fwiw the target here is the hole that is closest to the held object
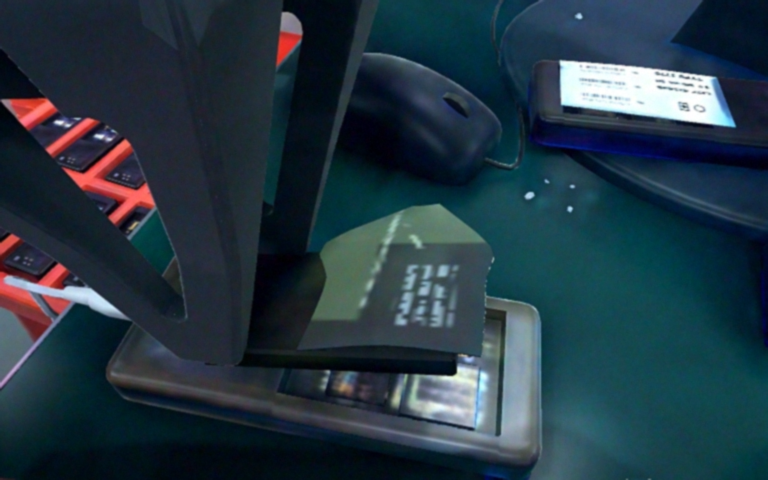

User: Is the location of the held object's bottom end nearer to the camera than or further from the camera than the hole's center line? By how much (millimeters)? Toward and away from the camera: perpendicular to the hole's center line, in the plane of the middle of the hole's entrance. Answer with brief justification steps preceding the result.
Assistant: Lower end at (343, 313), hole at (398, 349)
Gap along the axis ≈ 24.0 mm
Pushed straight in, it lands at (347, 365)
Its miss has a component of 15.4 px nearer to the camera
Scale that way ≈ 3.41 px/mm
Offset = 15.4 / 3.41 = 4.5 mm
Answer: Nearer, 4.5 mm
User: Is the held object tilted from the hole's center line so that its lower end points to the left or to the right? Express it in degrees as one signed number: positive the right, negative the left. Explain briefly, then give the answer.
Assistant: Lower end at (343, 313)
10 mm back along its center line: (334, 279)
If it were straight, that would be at (341, 287)
The difference has a component of 7.1 px to the left
At about 4.71 px/mm, that's 7.1 / 4.71 = 1.5 mm
Its upper end leans asin(1.5 / 10) = 9° that way, so its lower end points to the right
Answer: 9
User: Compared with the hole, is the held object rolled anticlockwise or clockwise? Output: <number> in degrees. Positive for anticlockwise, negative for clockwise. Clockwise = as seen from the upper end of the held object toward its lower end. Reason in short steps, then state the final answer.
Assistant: Across its lower end, its midline runs from (236, 311) to (461, 315)
Matched to the hole, that would run from (238, 309) to (461, 318)
So it's rolled about 2° anticlockwise
Answer: 2
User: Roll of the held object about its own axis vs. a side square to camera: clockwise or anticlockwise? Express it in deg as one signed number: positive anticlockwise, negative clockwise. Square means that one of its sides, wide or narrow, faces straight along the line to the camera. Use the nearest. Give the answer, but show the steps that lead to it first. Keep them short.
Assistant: Across its lower end, its midline runs from (236, 311) to (461, 315)
Square to the camera, that would run from (225, 344) to (454, 284)
So it's rolled about 23° clockwise
Answer: -23
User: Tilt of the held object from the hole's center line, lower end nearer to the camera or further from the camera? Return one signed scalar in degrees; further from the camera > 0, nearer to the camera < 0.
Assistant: -14
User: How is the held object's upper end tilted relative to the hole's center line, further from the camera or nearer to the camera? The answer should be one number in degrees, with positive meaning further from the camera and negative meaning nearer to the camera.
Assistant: 14
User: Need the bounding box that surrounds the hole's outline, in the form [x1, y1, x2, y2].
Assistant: [275, 278, 507, 438]
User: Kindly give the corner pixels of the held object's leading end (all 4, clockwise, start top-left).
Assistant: (262, 267), (465, 267), (456, 378), (203, 366)
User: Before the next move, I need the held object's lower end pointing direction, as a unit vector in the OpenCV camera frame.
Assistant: [0.14, 0.82, 0.56]
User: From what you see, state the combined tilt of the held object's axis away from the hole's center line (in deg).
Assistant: 17°
